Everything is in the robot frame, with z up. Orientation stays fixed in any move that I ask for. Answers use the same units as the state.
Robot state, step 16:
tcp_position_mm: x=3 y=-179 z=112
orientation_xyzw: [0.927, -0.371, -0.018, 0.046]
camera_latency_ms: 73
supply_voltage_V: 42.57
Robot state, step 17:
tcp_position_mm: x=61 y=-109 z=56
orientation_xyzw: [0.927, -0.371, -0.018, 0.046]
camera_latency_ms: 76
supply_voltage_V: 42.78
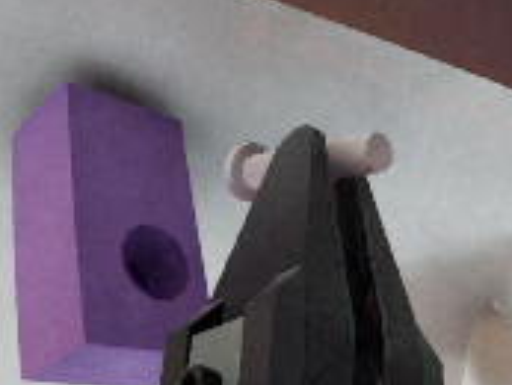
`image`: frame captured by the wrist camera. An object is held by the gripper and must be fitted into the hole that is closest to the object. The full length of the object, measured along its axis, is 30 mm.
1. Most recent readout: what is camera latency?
76 ms

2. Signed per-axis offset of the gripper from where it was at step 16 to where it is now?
x=58 y=70 z=-56

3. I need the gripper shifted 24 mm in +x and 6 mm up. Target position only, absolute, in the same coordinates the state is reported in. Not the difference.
x=85 y=-109 z=62
